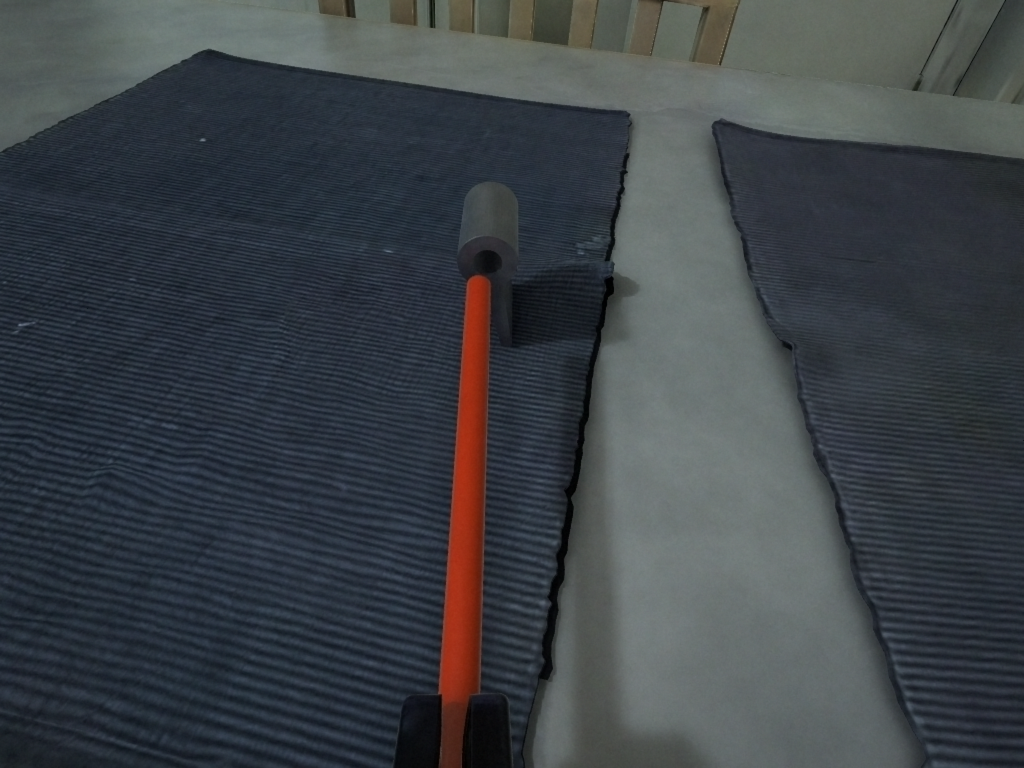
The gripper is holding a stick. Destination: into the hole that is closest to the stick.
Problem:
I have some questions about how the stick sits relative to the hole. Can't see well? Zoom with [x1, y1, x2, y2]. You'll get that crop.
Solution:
[440, 240, 550, 350]
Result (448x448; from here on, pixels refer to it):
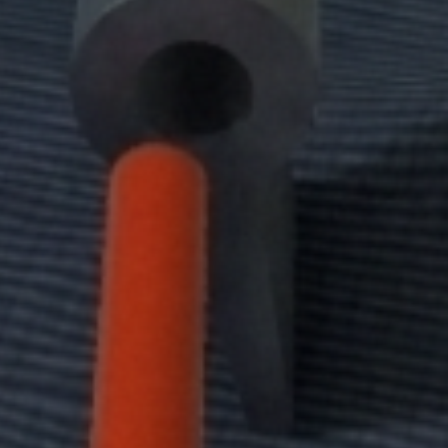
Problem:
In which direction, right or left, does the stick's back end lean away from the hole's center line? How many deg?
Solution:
Right, 1 degree
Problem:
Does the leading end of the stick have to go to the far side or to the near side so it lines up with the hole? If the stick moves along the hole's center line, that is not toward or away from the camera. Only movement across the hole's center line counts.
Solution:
Near side
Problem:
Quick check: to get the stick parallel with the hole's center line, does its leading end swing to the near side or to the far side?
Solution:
Far side
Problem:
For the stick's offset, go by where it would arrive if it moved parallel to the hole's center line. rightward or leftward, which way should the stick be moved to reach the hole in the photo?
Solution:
rightward
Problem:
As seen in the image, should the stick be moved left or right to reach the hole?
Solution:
Right
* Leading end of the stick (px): (158, 181)
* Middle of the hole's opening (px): (193, 93)
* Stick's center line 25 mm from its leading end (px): (148, 392)
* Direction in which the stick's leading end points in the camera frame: [-0.01, -0.75, 0.66]
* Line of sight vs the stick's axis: 39 degrees
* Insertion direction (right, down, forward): [0.01, -0.70, 0.71]
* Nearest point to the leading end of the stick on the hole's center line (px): (188, 172)
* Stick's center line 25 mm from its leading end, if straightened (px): (143, 374)
